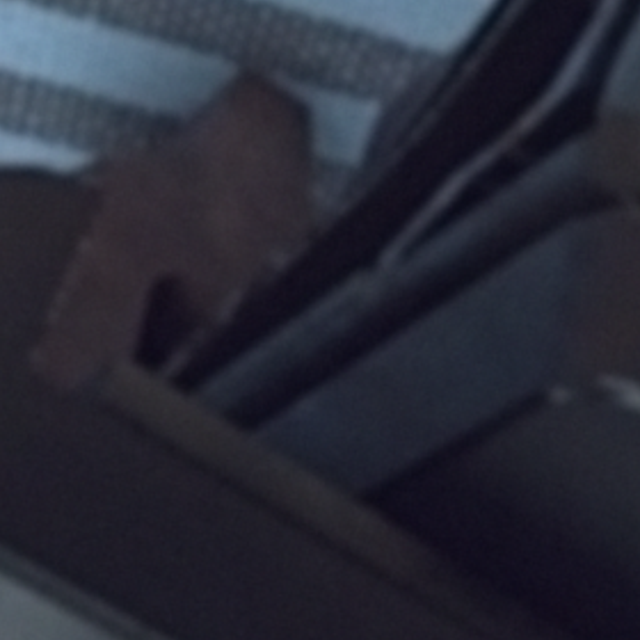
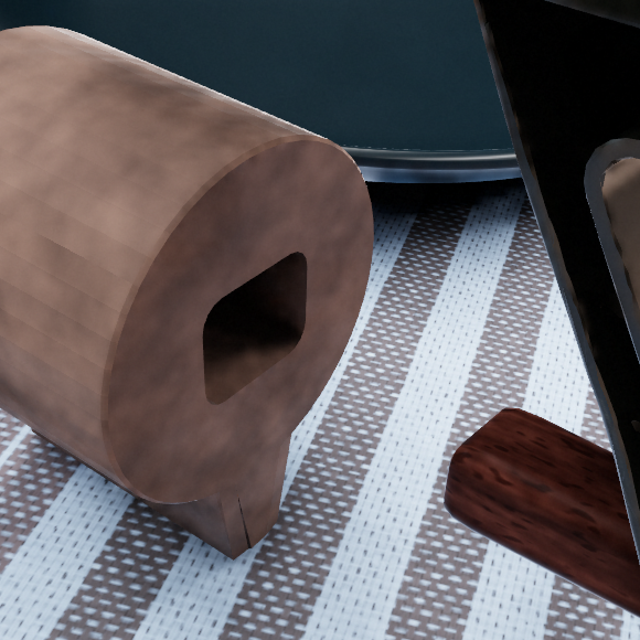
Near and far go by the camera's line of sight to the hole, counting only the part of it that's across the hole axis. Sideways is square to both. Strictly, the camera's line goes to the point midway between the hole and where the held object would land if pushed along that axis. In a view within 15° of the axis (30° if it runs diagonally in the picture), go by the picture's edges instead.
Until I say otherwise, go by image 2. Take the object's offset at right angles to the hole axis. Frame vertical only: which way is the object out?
Toward the bottom
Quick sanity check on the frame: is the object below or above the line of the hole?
Below
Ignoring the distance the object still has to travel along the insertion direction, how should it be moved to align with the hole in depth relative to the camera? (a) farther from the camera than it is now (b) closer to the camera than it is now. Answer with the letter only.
b
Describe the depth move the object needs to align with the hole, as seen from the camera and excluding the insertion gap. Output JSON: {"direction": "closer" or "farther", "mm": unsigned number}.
{"direction": "closer", "mm": 2.6}
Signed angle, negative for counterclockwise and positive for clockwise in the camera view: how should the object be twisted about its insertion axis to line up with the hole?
-7°
